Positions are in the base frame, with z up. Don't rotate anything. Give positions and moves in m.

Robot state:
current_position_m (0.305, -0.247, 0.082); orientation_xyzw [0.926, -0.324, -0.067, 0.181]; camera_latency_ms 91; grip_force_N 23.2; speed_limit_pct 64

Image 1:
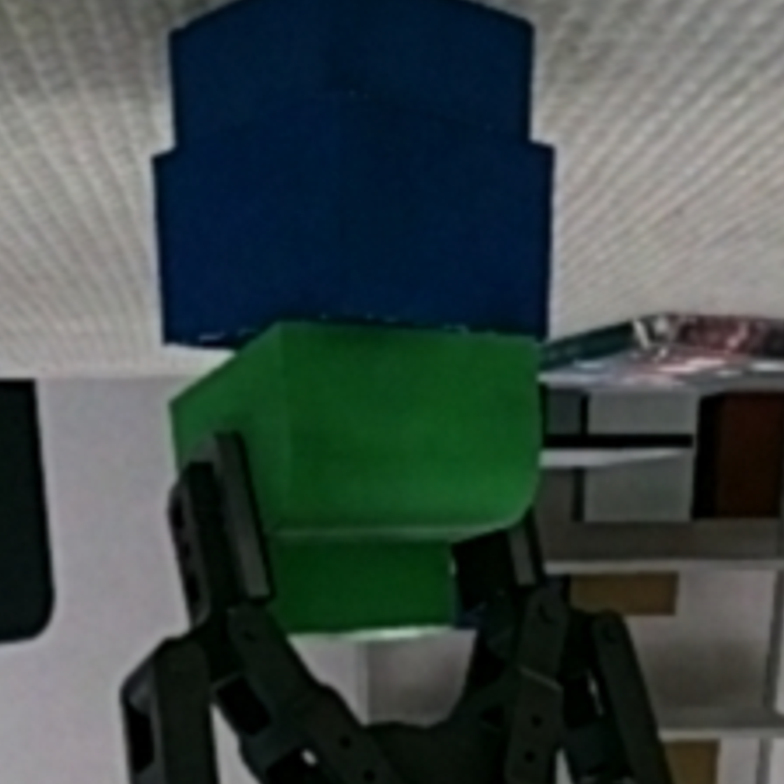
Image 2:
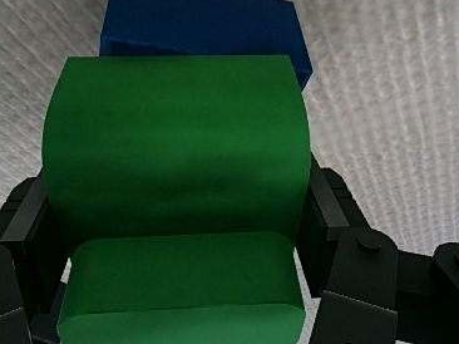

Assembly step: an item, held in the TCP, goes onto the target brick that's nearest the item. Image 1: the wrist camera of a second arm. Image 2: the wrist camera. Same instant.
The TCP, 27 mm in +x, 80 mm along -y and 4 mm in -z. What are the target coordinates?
(0.332, -0.327, 0.078)
